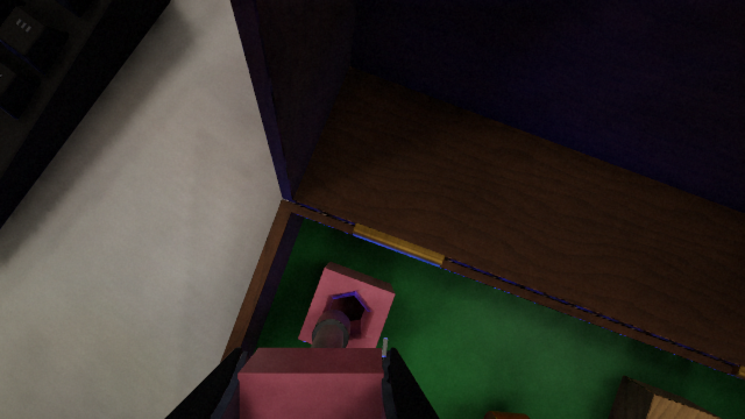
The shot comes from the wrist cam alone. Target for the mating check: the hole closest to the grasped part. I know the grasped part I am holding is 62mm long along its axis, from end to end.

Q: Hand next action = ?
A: Move the grasped part 4 mm right and 3 mm up in the image. Then push it straight in.
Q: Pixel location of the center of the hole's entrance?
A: (346, 316)
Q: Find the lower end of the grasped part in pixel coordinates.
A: (333, 326)
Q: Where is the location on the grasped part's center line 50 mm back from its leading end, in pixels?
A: (317, 379)
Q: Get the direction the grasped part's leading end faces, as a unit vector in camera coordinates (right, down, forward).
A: [-0.01, 0.00, 1.00]
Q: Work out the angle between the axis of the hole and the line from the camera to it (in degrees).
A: 12°
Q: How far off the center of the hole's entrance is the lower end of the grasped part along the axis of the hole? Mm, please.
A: Hard to tell when looking along the axis: about 0 to 7 mm. A side view would settle it.
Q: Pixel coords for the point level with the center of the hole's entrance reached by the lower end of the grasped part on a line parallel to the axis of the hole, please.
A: (334, 325)
